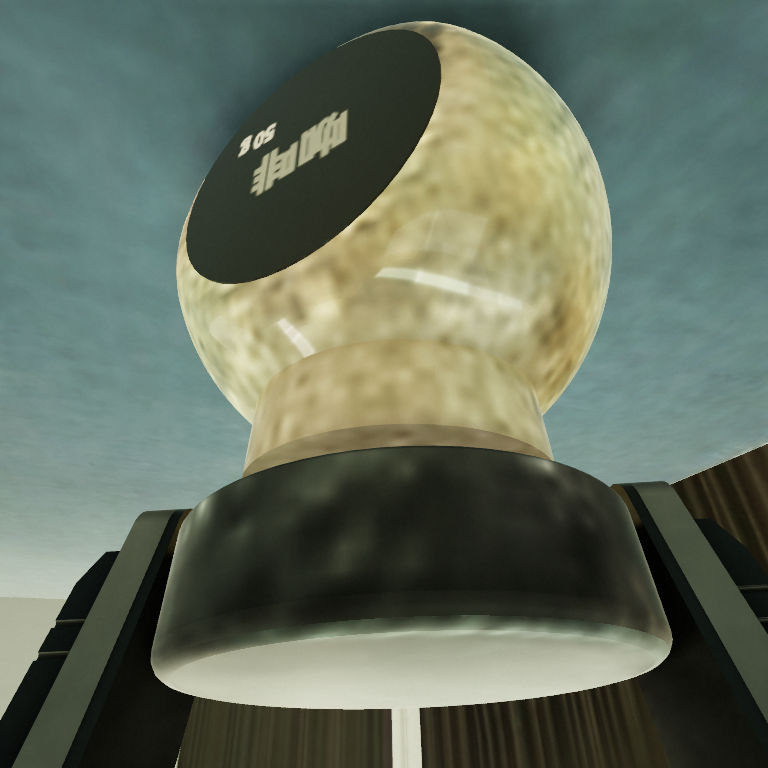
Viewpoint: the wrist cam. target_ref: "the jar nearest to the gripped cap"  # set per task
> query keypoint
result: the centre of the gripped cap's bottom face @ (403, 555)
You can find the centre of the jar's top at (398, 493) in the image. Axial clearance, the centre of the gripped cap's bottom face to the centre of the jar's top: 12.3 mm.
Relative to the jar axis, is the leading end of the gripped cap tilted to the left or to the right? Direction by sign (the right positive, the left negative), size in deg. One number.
-1
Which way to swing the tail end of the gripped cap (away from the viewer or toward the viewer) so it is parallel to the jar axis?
away
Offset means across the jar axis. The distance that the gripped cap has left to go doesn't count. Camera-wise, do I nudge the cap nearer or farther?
farther
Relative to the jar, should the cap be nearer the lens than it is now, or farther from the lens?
Farther
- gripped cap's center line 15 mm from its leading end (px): (409, 667)
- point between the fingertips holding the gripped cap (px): (402, 538)
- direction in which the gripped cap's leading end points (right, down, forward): [-0.03, -0.79, 0.62]
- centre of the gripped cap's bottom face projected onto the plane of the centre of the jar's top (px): (400, 478)
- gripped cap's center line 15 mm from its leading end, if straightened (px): (407, 669)
